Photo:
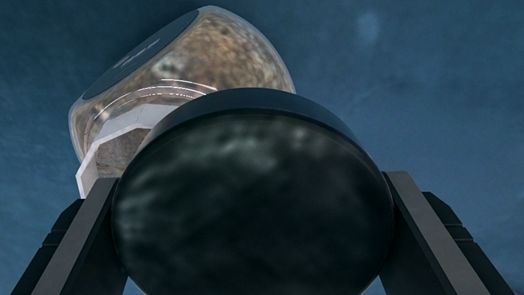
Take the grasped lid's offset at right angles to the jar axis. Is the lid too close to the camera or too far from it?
Too close
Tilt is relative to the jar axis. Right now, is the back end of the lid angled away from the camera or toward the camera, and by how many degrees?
Toward the camera, 7 degrees
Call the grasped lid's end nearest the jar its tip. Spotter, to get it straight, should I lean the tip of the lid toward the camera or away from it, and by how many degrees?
Toward the camera, 7°
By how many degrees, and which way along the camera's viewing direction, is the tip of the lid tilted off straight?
7° away from the camera
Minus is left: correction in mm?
-23.9 mm
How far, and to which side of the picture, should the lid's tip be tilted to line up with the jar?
2° to the left
